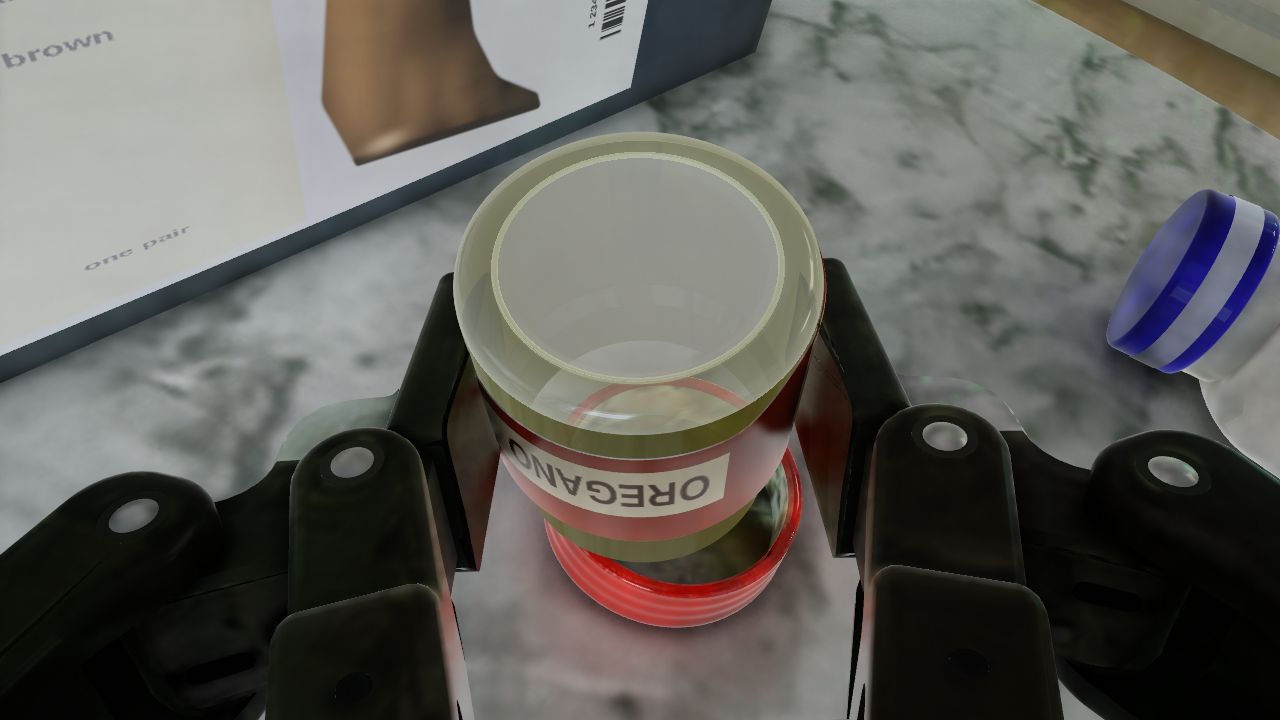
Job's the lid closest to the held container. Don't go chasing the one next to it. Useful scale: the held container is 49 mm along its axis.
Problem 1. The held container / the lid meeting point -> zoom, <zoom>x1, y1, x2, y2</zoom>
<zoom>420, 0, 1080, 660</zoom>
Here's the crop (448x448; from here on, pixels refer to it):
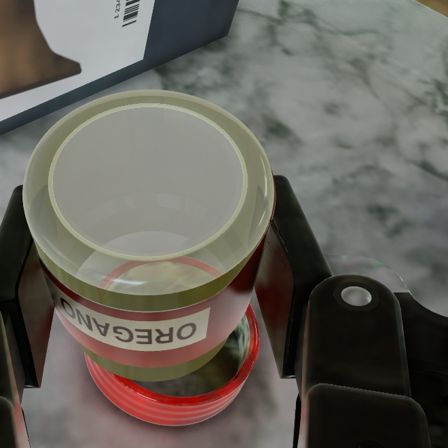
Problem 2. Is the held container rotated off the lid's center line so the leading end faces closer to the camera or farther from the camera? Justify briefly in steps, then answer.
Leading end at (151, 301)
30 mm back along its center line: (149, 232)
If it were straight, that would be at (176, 220)
The difference has a component of 17.9 px closer to the camera
At about 3.77 px/mm, that's 17.9 / 3.77 = 4.7 mm
Its tail end leans asin(4.7 / 30) = 9° that way, so its leading end points farther from the camera
Answer: Farther
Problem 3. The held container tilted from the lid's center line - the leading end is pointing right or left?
Right
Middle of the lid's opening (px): (175, 321)
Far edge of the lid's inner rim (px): (195, 262)
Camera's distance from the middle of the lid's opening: 15.4 cm
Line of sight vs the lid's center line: 33°
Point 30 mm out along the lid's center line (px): (203, 249)
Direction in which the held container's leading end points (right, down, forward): [0.02, 0.53, 0.85]
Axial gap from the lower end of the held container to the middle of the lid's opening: 7.8 mm
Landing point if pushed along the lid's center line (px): (146, 318)
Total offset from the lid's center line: 7.5 mm
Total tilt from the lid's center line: 12°
